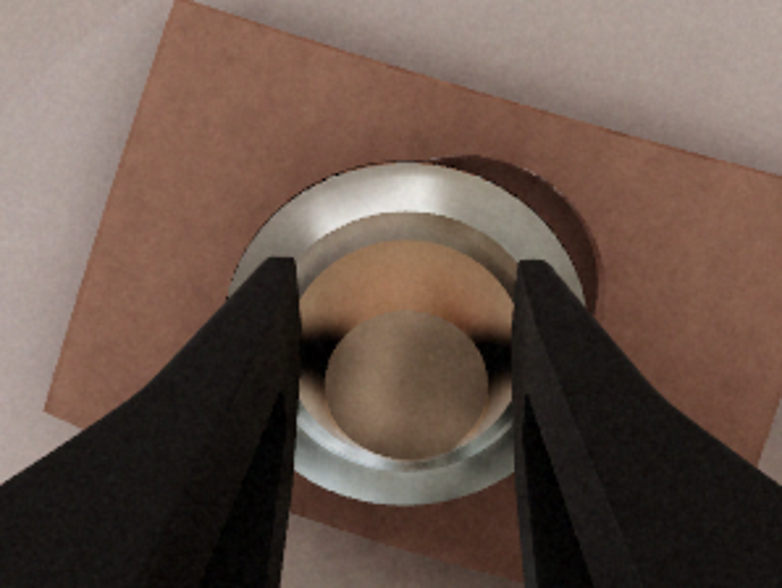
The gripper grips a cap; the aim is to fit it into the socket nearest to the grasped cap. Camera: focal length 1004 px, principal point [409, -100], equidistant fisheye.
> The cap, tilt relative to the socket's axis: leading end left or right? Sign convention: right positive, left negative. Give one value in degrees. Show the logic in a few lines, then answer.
Leading end at [405, 337]
20 mm back along its center line: [406, 386]
If it were straight, that would be at [390, 367]
The difference has a component of 15.4 px right
At about 9.47 px/mm, that's 15.4 / 9.47 = 1.6 mm
Its tail end leans asin(1.6 / 20) = 5° that way, so its leading end points left
So: -5
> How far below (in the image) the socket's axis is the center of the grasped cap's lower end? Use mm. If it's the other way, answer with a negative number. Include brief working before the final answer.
Leading end at [405, 337], socket at [462, 296]
Gap along the axis ≈ 39.3 mm
Pushed straight in, it lands at [424, 298]
Its miss has a component of 2.5 px down in the image
Scale that way ≈ 5.94 px/mm
Offset = 2.5 / 5.94 = 0.4 mm
So: +0.4
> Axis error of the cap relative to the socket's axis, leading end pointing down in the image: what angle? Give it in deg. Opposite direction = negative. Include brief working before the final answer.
Leading end at [405, 337]
20 mm back along its center line: [406, 386]
If it were straight, that would be at [390, 367]
The difference has a component of 19.2 px down in the image
At about 8.96 px/mm, that's 19.2 / 8.96 = 2.1 mm
Its tail end leans asin(2.1 / 20) = 6° that way, so its leading end points up in the image
So: -6
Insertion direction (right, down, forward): [0.07, 0.26, 0.96]
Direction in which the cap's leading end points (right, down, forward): [-0.01, 0.16, 0.99]
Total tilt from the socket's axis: 8°
